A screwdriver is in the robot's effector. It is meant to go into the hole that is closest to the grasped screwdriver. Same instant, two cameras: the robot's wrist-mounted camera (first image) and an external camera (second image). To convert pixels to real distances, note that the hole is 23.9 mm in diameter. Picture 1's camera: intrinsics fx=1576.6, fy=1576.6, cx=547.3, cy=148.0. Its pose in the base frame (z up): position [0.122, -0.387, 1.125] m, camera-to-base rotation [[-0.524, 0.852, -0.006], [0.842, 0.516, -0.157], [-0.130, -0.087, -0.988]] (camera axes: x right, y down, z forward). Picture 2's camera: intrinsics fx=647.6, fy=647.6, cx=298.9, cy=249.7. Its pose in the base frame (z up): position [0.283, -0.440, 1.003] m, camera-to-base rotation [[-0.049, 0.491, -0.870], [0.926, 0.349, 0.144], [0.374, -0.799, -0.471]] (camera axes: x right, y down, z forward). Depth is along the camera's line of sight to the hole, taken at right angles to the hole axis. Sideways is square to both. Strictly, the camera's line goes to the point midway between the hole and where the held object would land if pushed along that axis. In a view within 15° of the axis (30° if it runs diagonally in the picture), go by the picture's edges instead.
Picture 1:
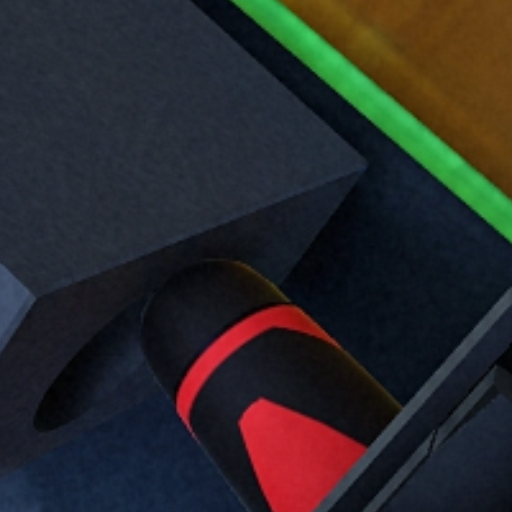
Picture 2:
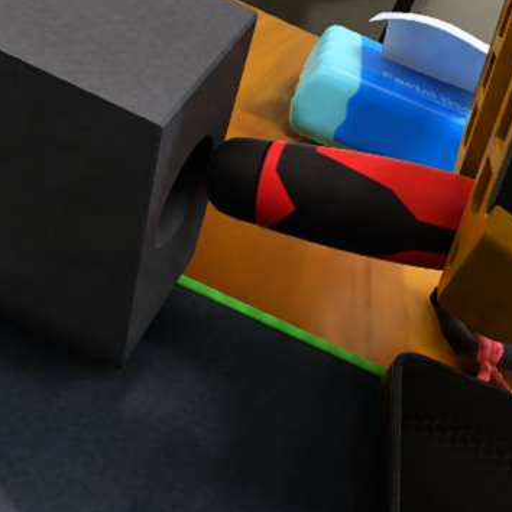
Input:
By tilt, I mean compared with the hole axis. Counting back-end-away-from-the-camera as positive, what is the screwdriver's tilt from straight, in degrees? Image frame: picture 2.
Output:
-7.7 degrees
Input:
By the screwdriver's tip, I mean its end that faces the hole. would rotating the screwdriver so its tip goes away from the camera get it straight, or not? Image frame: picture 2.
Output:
no
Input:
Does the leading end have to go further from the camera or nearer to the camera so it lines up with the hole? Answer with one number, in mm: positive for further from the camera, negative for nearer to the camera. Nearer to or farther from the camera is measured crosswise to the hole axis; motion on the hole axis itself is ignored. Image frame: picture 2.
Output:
-10
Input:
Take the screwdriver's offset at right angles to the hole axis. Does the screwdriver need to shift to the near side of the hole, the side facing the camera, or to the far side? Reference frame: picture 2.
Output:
near
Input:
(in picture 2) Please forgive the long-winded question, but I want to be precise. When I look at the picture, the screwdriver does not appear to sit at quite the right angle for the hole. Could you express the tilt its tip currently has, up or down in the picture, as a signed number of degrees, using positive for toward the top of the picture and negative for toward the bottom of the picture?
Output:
-12.1°
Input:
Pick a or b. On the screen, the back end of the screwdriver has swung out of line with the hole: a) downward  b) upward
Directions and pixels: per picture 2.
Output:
b
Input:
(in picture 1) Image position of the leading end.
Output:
(178, 289)
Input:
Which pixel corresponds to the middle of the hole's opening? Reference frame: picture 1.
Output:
(113, 356)
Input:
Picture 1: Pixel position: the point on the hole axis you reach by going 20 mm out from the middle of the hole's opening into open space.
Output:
(232, 471)
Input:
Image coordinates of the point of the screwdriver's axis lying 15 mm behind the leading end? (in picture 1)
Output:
(253, 376)
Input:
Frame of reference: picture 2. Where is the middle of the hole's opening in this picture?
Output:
(185, 191)
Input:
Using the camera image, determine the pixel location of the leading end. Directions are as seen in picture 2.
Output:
(209, 170)
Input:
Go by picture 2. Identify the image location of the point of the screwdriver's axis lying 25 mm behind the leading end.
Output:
(325, 196)
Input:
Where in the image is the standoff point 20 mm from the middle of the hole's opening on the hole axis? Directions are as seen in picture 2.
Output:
(278, 235)
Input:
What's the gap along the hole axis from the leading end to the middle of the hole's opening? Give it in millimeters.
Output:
1 mm
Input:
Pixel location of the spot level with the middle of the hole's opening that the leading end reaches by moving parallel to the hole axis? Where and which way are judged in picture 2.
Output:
(206, 169)
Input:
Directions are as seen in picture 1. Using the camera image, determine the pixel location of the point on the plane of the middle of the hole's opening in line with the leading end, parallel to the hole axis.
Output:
(172, 284)
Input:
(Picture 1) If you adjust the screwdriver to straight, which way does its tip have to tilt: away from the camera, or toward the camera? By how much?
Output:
Toward the camera, 13.4 degrees
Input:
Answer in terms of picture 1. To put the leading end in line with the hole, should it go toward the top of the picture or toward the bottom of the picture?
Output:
Down
